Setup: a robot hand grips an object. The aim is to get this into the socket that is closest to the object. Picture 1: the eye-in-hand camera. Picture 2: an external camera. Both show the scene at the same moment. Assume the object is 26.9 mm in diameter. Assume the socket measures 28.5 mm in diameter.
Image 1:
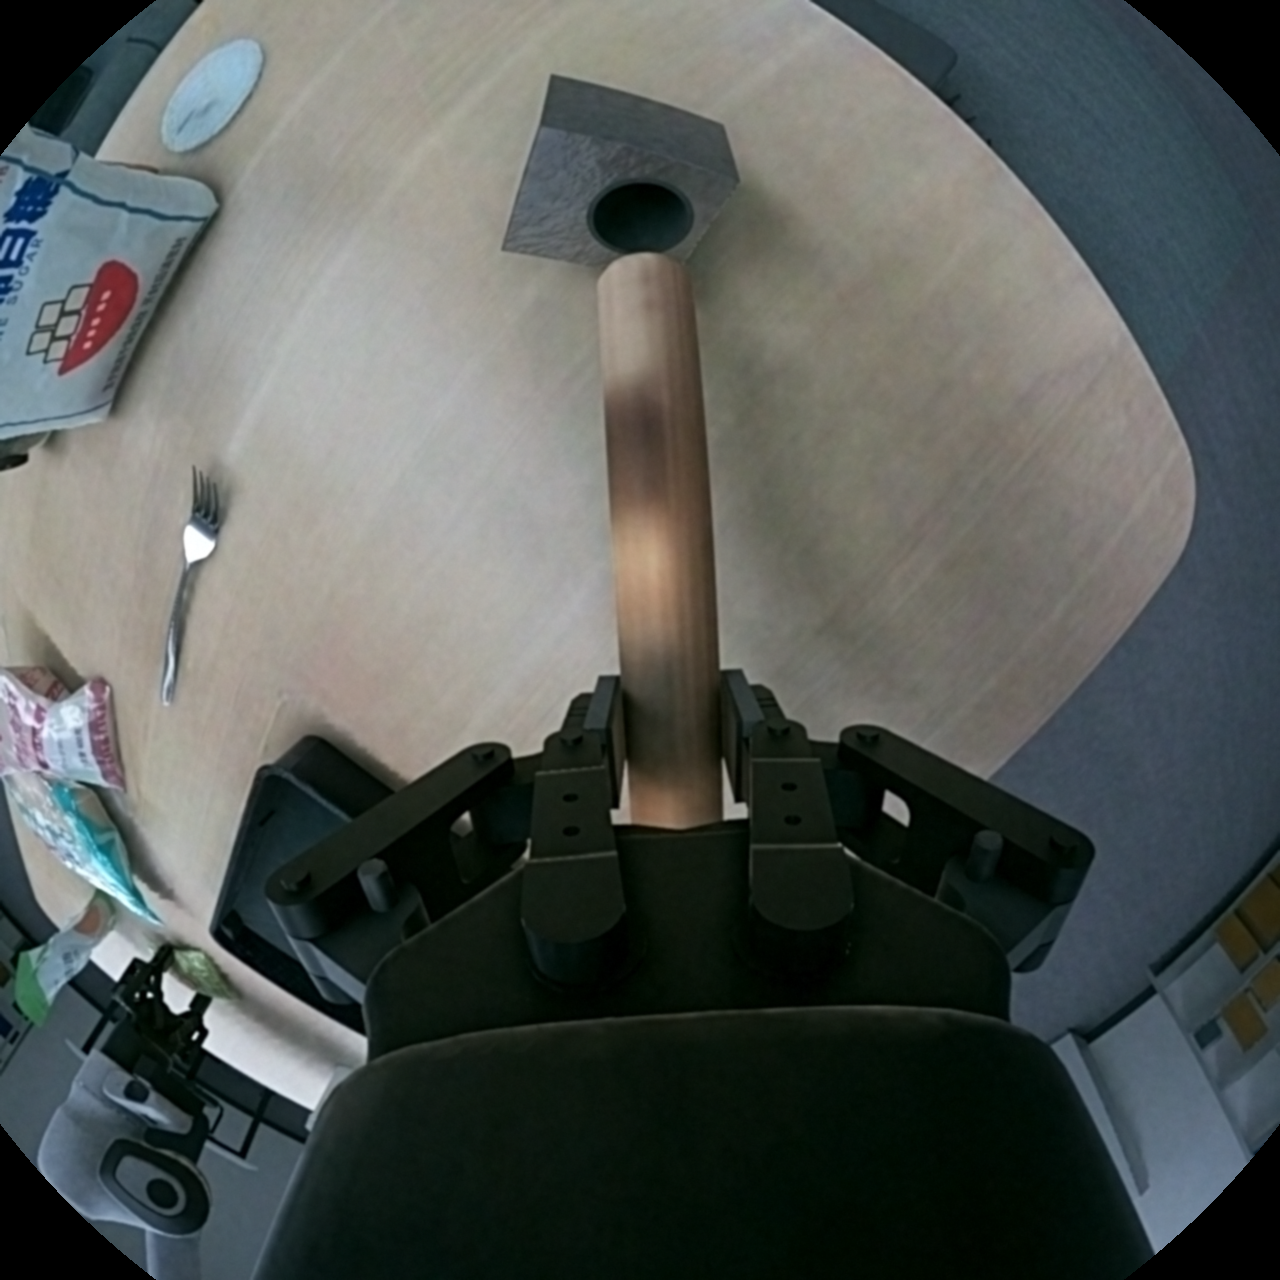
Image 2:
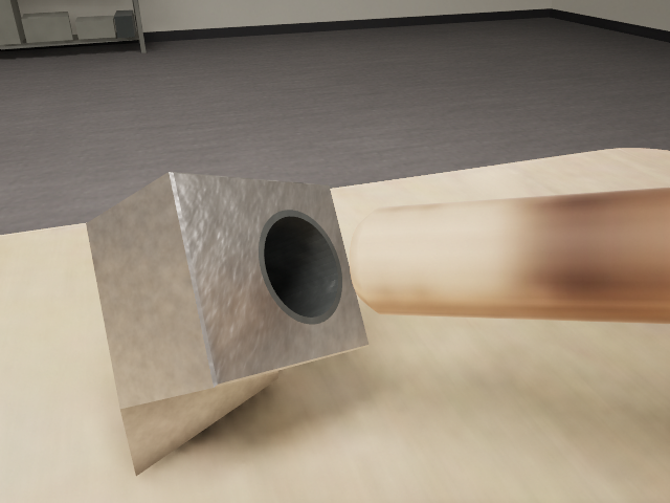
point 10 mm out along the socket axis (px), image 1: (641, 237)
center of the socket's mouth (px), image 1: (640, 218)
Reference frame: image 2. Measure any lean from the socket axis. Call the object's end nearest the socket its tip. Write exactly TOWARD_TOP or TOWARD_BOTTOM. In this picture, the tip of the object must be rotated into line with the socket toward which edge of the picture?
TOWARD_BOTTOM
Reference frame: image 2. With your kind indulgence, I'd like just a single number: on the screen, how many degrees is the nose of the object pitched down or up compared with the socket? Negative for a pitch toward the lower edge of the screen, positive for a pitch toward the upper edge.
+16°
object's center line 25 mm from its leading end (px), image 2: (465, 259)
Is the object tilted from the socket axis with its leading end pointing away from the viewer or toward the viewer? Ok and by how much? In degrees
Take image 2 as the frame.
toward, 6°
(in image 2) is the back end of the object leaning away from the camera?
yes
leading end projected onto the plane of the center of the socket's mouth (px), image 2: (312, 281)
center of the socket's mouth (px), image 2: (303, 266)
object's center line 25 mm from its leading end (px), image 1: (649, 347)
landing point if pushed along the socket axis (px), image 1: (641, 230)
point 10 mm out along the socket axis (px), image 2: (330, 256)
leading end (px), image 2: (370, 261)
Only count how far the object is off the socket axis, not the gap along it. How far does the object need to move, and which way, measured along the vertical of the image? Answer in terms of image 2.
4.8 mm toward the top
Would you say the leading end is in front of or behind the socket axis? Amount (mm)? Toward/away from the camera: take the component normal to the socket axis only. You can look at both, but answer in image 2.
behind, 1.5 mm
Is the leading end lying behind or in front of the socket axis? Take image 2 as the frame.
behind
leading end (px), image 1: (644, 272)
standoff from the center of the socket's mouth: 20.6 mm
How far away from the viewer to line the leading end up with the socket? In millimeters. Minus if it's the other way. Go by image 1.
-5.0
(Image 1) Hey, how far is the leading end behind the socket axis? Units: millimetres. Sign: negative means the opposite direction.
5.0
